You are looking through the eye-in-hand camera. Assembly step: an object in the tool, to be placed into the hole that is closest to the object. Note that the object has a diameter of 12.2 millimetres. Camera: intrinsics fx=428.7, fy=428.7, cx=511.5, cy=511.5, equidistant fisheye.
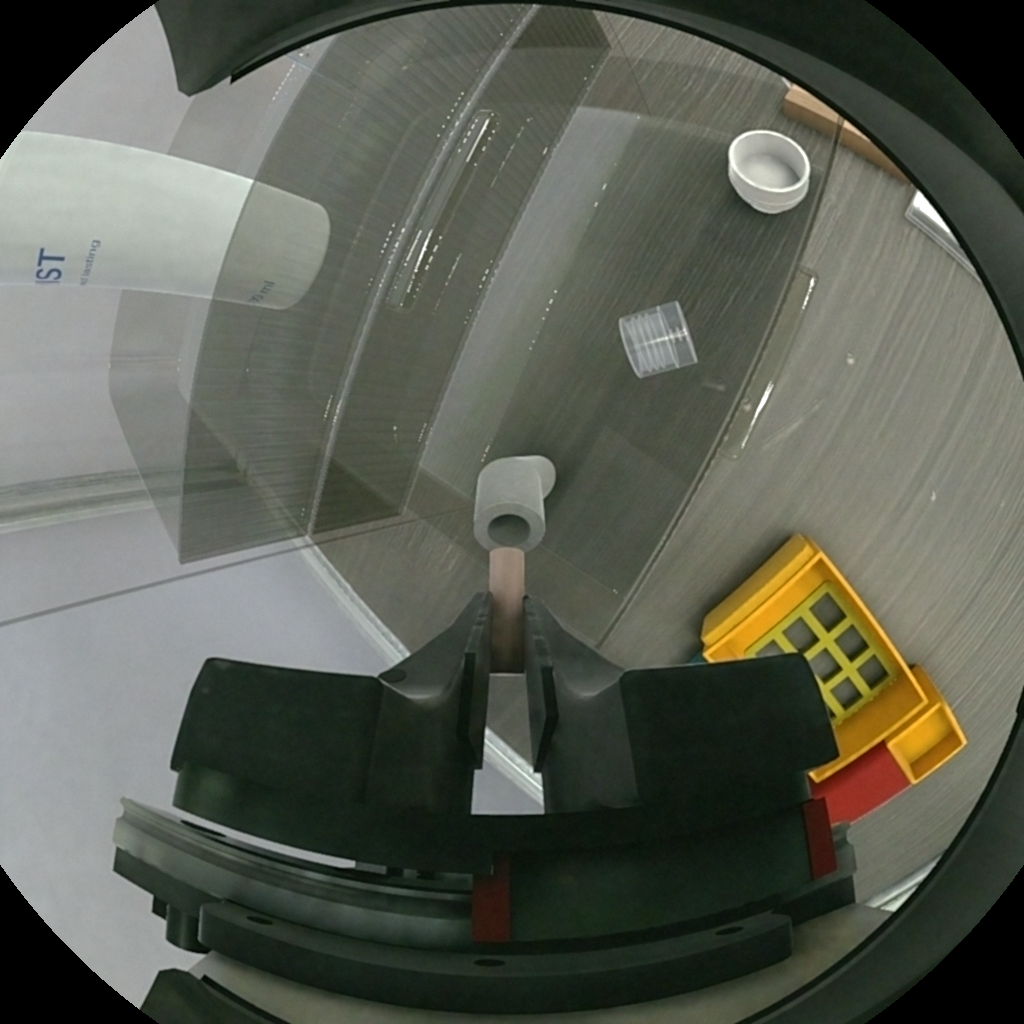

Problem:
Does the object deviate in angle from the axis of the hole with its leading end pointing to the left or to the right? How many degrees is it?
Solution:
0 degrees
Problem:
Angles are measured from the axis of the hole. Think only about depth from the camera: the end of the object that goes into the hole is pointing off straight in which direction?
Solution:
Toward the camera
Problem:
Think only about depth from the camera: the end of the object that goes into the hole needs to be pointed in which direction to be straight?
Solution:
Away from the camera
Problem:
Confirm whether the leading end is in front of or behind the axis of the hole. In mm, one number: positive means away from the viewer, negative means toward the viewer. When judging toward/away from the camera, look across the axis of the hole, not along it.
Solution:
-1
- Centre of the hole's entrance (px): [509, 530]
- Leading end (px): [507, 553]
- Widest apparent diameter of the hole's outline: 44 px
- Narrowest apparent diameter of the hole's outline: 32 px
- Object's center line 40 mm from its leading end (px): [506, 663]
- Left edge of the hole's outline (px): [487, 530]
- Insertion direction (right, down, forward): [0.00, -0.64, 0.77]
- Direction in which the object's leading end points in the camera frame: [0.00, -0.91, 0.42]
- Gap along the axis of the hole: 13 mm
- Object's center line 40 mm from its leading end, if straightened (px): [506, 646]
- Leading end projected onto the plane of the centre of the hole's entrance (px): [507, 529]
